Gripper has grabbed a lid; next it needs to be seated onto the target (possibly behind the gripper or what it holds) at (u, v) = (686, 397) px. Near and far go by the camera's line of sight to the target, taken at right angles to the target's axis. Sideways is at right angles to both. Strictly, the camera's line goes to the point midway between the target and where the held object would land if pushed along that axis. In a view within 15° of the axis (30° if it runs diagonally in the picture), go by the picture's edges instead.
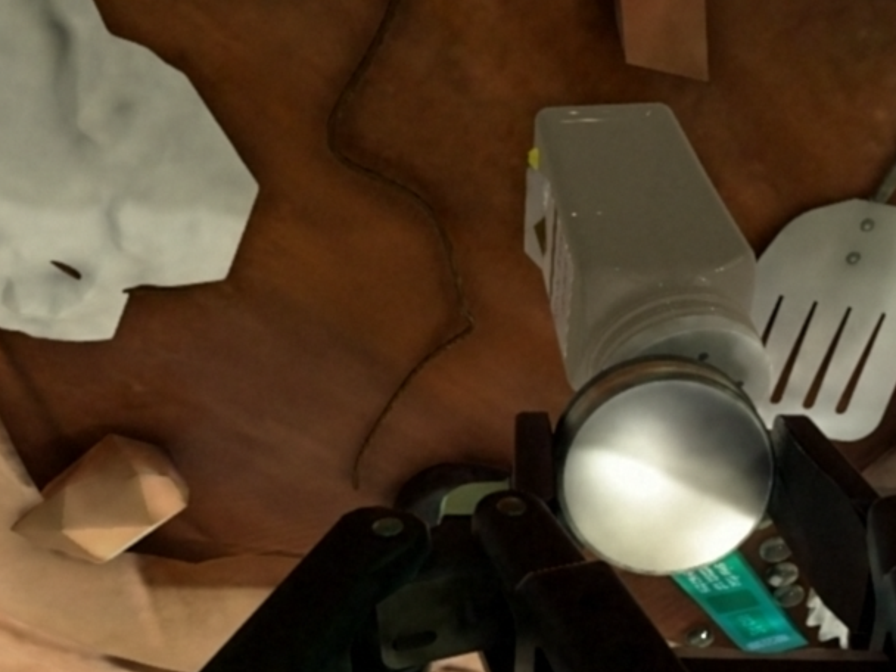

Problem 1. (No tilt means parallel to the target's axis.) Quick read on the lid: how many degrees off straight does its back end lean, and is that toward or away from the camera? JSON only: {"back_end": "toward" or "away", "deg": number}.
{"back_end": "toward", "deg": 28}
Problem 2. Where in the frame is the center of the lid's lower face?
(656, 456)
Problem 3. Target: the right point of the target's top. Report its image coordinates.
(773, 367)
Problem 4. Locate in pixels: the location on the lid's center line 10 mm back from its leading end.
(665, 476)
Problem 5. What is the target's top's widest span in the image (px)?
178
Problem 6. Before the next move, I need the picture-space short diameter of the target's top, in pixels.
113
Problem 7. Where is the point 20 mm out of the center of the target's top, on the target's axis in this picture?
(714, 467)
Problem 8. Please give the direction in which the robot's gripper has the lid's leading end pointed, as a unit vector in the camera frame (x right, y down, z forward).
[0.01, -0.27, 0.96]
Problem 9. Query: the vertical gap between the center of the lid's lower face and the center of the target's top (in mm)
15.2
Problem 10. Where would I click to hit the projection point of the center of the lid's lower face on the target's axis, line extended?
(707, 449)
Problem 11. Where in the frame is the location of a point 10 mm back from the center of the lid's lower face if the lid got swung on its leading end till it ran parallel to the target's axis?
(669, 495)
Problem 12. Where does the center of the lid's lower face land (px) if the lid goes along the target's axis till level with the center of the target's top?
(639, 404)
